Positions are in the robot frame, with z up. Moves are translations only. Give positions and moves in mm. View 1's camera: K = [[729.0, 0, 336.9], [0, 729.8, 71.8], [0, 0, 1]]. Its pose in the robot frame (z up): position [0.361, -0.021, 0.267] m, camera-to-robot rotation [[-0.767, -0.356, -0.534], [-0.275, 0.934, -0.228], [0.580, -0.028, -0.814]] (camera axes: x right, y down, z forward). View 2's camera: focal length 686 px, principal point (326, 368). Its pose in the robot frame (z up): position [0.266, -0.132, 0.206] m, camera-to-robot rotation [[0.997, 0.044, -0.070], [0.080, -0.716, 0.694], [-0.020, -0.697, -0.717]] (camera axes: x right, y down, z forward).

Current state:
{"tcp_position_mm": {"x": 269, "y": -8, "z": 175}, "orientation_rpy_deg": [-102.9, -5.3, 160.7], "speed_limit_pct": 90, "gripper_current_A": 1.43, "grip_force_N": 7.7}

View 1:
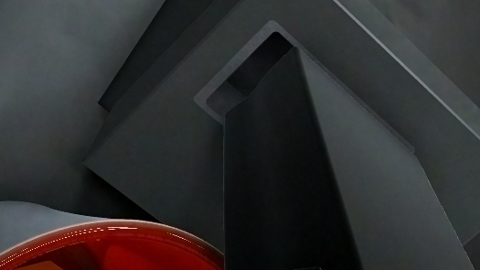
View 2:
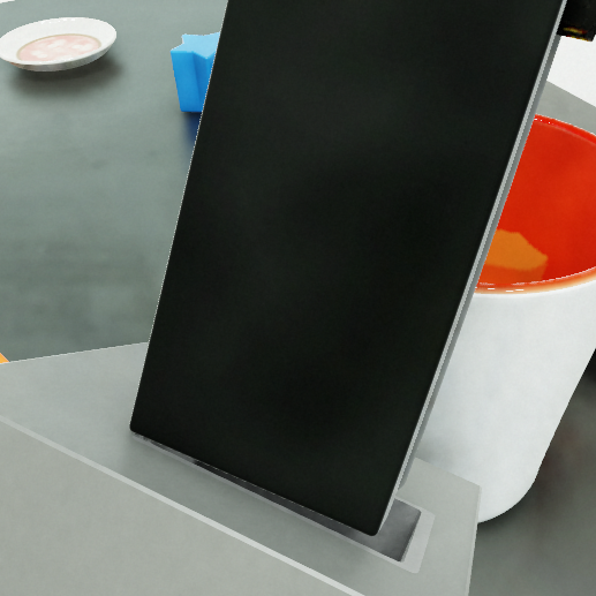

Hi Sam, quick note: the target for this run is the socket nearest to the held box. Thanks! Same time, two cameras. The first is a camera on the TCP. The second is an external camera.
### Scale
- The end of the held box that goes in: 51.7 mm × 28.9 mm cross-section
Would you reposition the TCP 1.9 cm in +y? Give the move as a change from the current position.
{"x": 0, "y": 19, "z": 0}

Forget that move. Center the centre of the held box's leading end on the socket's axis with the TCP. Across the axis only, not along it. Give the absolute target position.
{"x": 274, "y": -9, "z": 173}
